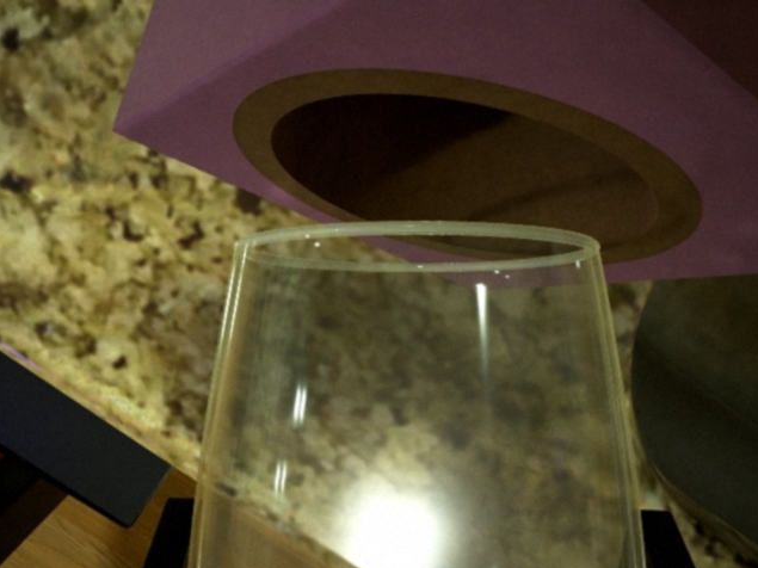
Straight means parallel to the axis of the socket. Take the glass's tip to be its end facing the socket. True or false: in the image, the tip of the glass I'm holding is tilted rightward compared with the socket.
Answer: False
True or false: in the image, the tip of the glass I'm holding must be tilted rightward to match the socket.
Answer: True
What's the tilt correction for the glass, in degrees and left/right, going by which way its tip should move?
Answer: 13° right
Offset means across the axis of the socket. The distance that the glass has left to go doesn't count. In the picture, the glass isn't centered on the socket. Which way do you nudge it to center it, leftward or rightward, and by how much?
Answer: Rightward, 6 mm
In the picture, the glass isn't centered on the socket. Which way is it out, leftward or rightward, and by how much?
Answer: Leftward, 6 mm
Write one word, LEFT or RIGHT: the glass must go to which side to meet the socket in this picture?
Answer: RIGHT
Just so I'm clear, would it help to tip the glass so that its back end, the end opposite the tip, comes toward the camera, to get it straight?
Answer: Yes
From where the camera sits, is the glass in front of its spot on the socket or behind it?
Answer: in front
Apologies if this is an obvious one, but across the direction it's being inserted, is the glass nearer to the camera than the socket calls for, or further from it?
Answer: nearer
